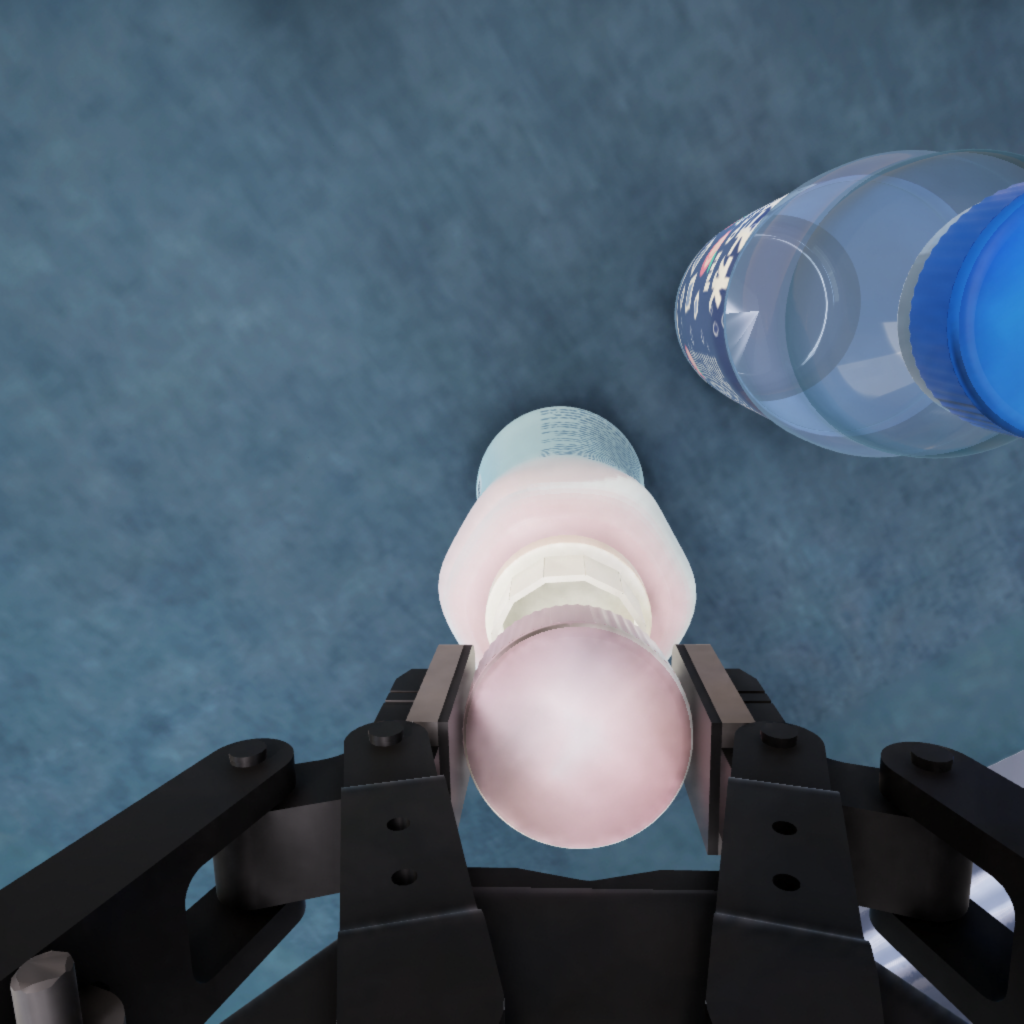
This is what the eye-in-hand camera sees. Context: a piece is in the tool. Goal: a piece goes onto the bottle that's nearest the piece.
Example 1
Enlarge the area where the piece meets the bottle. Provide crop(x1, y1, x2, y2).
crop(310, 440, 710, 840)
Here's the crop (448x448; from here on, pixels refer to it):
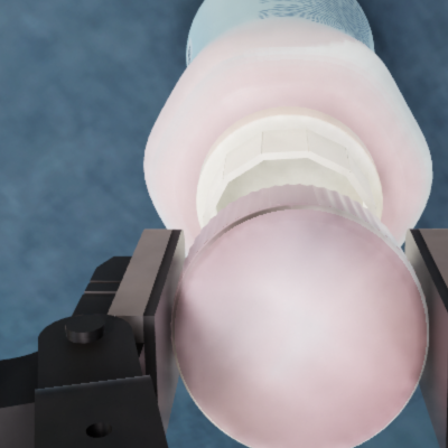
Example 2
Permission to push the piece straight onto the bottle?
Not yet. Swing the piece's rear end 11.4° farther from the camera, pivoting on its leading end. Shift the piece 2.9 mm closer to the camera. Then guide it straight on.
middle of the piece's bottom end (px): (295, 299)
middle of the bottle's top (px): (290, 233)
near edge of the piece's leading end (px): (290, 183)
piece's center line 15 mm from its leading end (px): (298, 328)
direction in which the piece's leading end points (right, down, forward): [0.05, -0.05, 1.00]
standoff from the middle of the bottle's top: 20.8 mm
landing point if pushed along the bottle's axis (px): (292, 247)
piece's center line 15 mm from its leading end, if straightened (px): (297, 346)
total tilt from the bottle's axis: 11.5°
